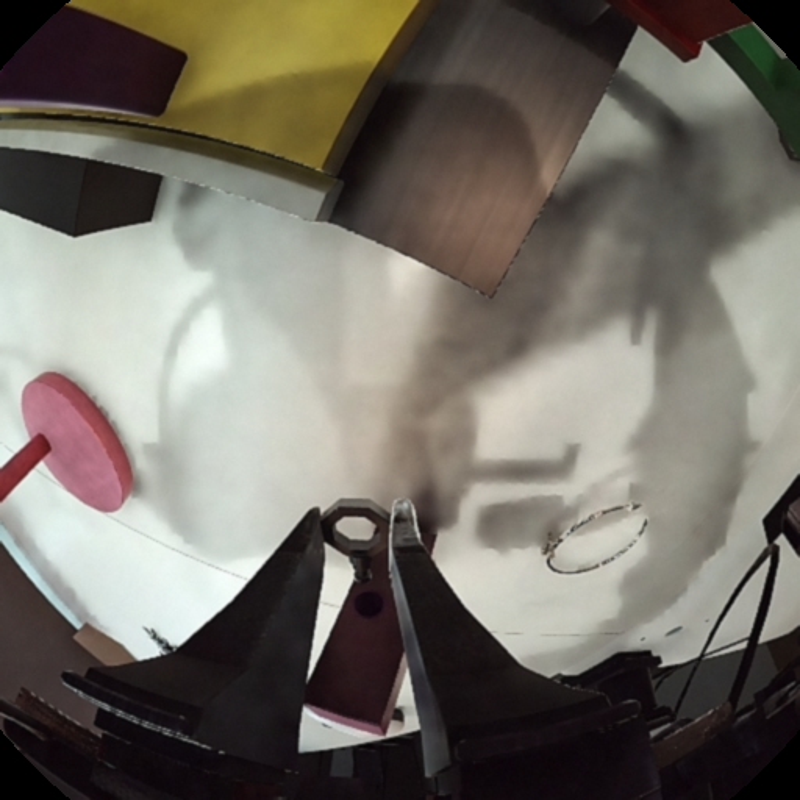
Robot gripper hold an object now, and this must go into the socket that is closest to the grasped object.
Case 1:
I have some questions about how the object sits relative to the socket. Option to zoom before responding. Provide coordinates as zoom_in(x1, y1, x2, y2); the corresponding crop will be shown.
zoom_in(290, 510, 450, 670)
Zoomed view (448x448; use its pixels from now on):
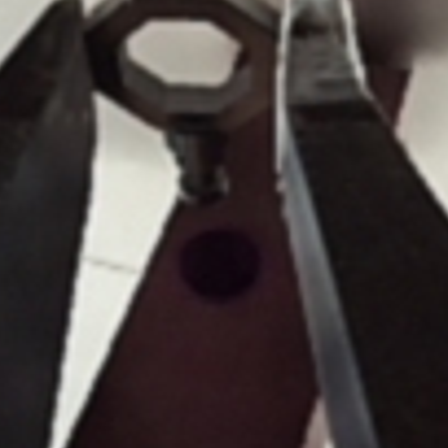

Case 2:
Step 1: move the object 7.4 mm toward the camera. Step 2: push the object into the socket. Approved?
Not yet. Tilt the object's back end 2° left and 6° toward the camera, pivoting on its leading end. Then make that move, and slide it straight in.

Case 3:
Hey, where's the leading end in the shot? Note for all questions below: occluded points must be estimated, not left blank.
[204, 199]

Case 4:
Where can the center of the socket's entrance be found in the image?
[219, 262]

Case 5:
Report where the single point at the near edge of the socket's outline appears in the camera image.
[226, 297]

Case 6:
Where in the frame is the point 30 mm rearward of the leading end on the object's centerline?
[184, 27]

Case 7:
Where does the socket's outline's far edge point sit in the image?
[212, 229]

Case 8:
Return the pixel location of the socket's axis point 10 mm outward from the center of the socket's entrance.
[211, 224]

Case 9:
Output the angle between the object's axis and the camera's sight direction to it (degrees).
38°

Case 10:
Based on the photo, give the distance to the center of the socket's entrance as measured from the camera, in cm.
13.0 cm

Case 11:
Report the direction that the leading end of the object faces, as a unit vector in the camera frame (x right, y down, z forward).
[0.01, 0.92, 0.39]

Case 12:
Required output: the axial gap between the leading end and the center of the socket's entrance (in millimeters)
4.1 mm

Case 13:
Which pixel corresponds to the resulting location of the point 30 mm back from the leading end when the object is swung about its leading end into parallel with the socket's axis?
[177, 50]

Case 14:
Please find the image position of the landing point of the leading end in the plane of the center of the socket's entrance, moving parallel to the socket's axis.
[207, 215]
